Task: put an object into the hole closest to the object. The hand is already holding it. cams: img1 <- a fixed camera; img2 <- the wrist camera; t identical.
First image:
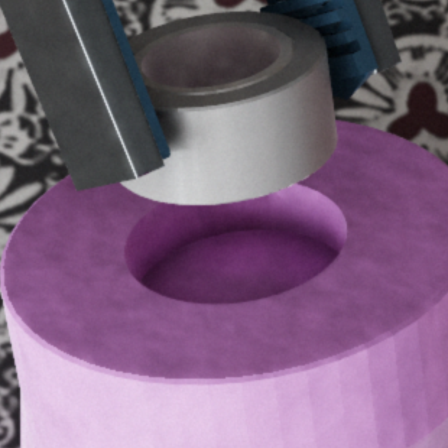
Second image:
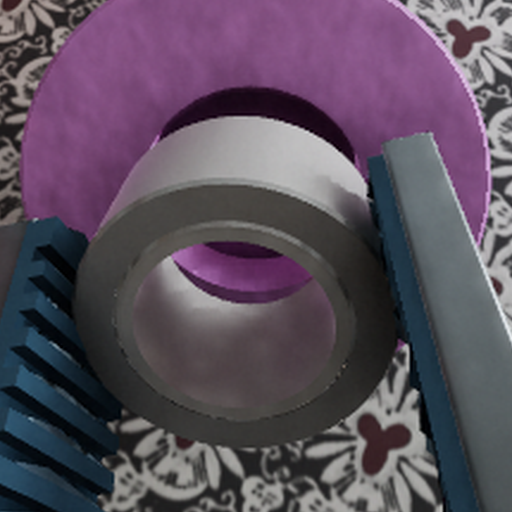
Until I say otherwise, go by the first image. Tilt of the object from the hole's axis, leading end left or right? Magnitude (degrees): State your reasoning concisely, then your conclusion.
Leading end at (225, 153)
10 mm back along its center line: (217, 102)
If it were straight, that would be at (218, 105)
The difference has a component of 0.0 px right
At about 5.77 px/mm, that's 0.0 / 5.77 = 0.0 mm
Its rear end leans asin(0.0 / 10) = 0° that way
=> 0 deg
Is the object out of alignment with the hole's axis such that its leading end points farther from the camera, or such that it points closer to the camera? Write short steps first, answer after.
Leading end at (225, 153)
10 mm back along its center line: (217, 102)
If it were straight, that would be at (218, 105)
The difference has a component of 2.8 px farther from the camera
At about 2.93 px/mm, that's 2.8 / 2.93 = 1.0 mm
Its rear end leans asin(1.0 / 10) = 6° that way, so its leading end points closer to the camera
=> Closer
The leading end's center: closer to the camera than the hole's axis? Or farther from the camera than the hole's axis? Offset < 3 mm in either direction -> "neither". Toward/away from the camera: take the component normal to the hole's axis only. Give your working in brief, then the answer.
The first image: leading end at (225, 153), hole at (235, 239)
The second image: leading end at (246, 236), hole at (251, 192)
Let g be the gap along the axis, d the offset away from the first image's camera, and s the offset to the right in the first image
s ≈ 0.4 mm
In the first image it looks 15.3 mm out along the axis: 0.84 g + 0.55 d = 15.3
In the second image it looks 6.5 mm out along the axis: 0.42 g + 0.89 d - 0.17 s = 6.5
Solving: g = 19.4 mm, d = -1.8 mm
=> neither
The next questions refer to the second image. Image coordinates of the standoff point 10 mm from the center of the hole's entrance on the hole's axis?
(249, 218)
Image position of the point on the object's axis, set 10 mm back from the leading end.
(239, 280)
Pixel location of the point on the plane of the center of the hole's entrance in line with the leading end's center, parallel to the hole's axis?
(252, 183)
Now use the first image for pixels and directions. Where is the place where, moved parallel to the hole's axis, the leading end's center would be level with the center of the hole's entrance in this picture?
(238, 245)
